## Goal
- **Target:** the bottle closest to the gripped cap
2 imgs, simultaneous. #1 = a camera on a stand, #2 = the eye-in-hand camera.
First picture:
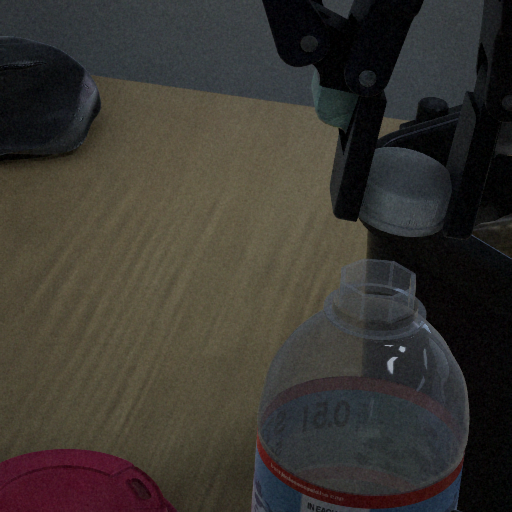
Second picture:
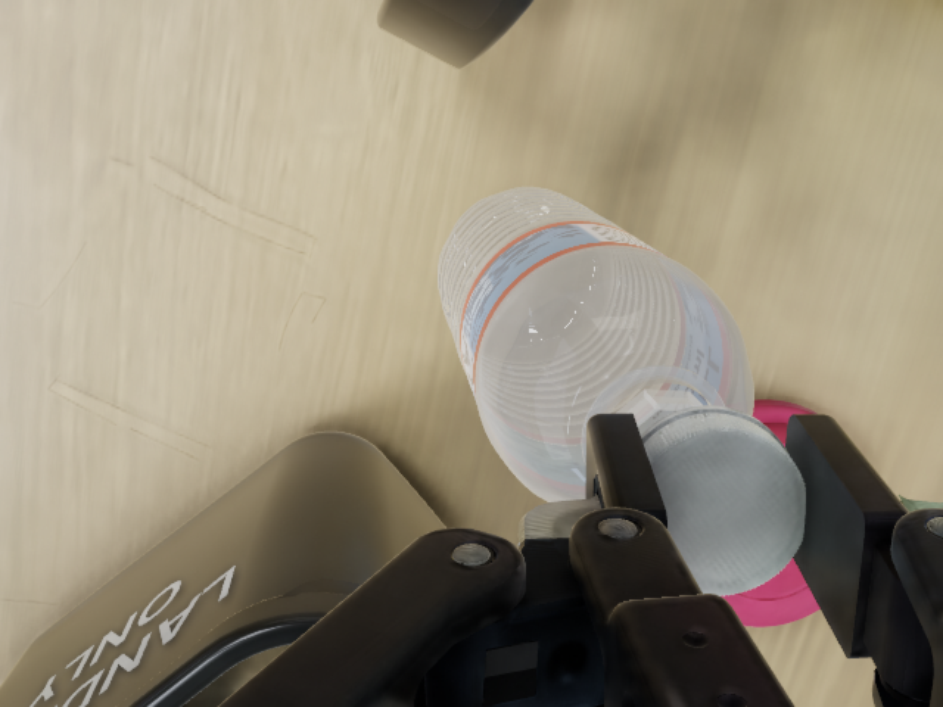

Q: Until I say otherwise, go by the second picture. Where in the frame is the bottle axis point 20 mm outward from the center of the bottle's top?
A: (706, 500)
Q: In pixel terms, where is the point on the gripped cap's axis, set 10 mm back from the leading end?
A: (717, 509)
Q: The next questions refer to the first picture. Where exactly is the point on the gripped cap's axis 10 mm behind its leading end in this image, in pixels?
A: (405, 179)
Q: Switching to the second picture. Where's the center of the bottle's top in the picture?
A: (672, 458)
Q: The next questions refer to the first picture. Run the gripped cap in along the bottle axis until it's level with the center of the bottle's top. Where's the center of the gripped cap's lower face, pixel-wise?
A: (388, 287)
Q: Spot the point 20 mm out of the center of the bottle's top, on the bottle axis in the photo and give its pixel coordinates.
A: (384, 218)
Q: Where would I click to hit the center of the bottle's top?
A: (378, 278)
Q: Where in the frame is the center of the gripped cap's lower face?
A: (397, 208)
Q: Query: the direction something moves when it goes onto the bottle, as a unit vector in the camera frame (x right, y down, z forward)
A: [-0.06, 0.87, 0.50]
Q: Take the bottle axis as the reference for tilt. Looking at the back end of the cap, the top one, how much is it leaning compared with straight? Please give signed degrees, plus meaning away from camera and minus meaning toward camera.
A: -4°
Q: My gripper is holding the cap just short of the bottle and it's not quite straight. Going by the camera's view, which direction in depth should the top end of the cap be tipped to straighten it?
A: Away from the camera
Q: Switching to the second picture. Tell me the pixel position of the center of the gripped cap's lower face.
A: (705, 489)
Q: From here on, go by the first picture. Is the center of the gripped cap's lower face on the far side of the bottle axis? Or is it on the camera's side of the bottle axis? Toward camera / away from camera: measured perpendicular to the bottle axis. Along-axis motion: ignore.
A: Camera's side
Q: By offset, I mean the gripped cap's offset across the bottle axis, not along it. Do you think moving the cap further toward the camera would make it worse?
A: Yes
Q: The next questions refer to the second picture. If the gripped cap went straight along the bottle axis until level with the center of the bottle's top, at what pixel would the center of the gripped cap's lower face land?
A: (660, 434)
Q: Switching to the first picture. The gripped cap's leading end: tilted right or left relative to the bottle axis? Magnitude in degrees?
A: Left, 8 degrees
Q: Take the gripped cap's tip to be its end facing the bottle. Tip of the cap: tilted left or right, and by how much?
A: Left by 8°
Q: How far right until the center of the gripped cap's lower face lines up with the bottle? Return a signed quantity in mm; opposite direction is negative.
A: -3.2
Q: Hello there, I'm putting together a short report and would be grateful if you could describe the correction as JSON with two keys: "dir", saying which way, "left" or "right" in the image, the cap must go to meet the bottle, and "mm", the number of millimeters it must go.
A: {"dir": "left", "mm": 3.2}
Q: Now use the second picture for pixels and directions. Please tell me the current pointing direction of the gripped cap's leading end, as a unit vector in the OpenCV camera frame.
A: [0.03, -0.19, 0.98]
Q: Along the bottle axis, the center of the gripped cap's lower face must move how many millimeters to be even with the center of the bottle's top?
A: 26.2 mm
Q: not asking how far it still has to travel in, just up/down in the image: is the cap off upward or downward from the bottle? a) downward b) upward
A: b
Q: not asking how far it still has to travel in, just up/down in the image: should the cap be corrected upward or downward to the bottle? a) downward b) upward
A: a
